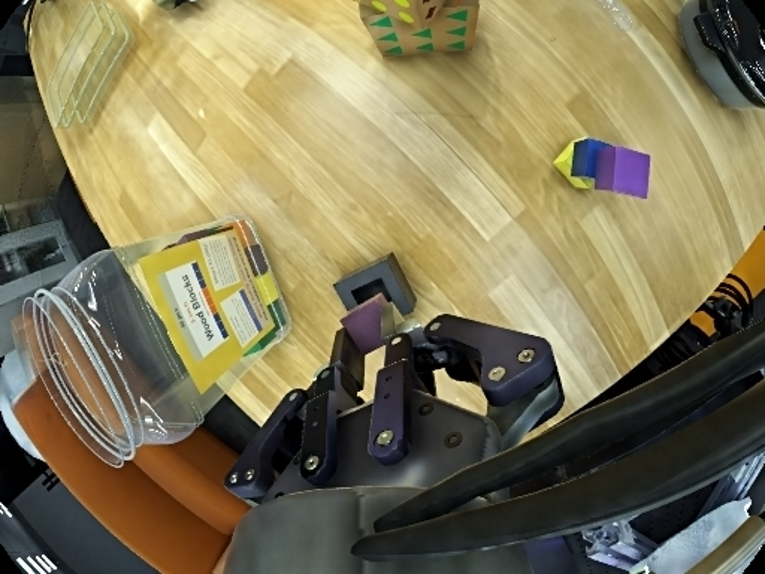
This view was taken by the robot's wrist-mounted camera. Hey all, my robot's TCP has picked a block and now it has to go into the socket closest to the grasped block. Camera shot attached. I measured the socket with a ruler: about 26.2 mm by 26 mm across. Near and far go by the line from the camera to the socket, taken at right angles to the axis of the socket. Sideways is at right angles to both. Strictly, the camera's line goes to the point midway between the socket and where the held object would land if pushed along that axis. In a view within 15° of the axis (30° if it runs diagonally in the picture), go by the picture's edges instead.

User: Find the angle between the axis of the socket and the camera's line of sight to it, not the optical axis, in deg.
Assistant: 24.4 degrees
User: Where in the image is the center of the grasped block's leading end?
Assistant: (374, 318)
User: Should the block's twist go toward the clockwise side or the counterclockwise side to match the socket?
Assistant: clockwise
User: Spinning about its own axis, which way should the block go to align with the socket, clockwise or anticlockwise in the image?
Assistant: It should go clockwise.
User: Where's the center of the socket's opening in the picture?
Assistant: (373, 299)
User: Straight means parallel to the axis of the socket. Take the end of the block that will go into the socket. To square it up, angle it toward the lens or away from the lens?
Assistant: Toward the lens
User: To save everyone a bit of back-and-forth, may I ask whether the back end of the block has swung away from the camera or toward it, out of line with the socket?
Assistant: Toward
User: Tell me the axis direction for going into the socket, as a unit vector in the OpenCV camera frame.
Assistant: [0.20, -0.31, 0.93]
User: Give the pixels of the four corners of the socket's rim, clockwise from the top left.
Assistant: (350, 291), (380, 277), (396, 308), (366, 320)
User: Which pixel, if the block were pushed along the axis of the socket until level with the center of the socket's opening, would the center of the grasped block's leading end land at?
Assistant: (384, 300)
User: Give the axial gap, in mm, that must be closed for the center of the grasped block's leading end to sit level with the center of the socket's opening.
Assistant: Can't tell exactly from this far: probably 29 to 54 mm. A closer look would settle it.
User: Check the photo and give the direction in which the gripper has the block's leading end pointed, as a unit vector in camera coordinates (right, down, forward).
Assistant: [0.10, -0.14, 0.99]
